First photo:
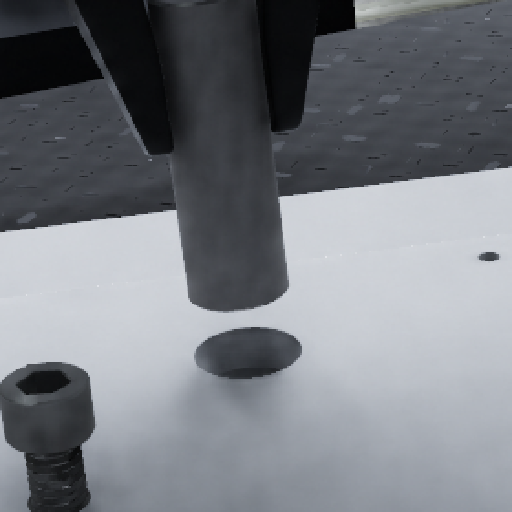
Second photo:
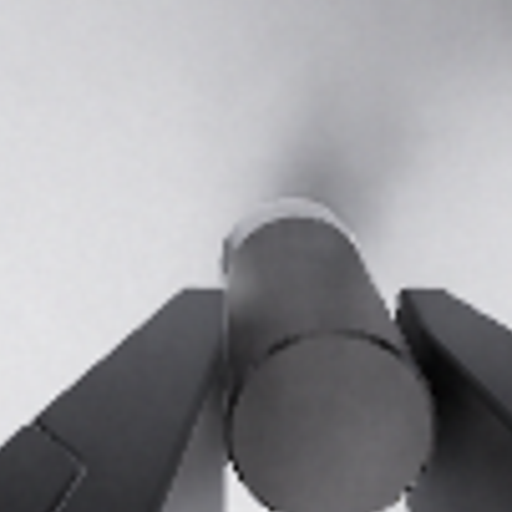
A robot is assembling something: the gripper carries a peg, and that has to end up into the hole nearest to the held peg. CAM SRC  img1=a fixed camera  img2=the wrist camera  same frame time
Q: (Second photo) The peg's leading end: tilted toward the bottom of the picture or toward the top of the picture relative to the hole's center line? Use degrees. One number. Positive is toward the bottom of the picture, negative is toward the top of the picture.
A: -4
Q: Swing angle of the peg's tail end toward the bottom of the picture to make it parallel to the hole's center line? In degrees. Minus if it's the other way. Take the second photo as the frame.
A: -4
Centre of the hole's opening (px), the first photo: (247, 351)
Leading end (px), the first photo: (239, 293)
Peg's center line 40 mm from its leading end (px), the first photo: (207, 49)
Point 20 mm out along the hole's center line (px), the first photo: (237, 238)
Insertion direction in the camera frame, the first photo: [0.11, 0.90, 0.43]
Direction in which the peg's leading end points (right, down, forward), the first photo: [0.14, 0.92, 0.36]
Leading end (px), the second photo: (296, 283)
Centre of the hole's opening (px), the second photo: (289, 267)
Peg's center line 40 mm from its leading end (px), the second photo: (322, 394)
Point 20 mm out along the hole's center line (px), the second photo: (294, 293)
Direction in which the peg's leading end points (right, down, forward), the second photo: [-0.04, -0.18, 0.98]
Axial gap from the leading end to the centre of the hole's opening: 10.4 mm
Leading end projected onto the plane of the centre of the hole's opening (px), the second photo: (293, 270)
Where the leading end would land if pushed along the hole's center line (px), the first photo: (244, 350)
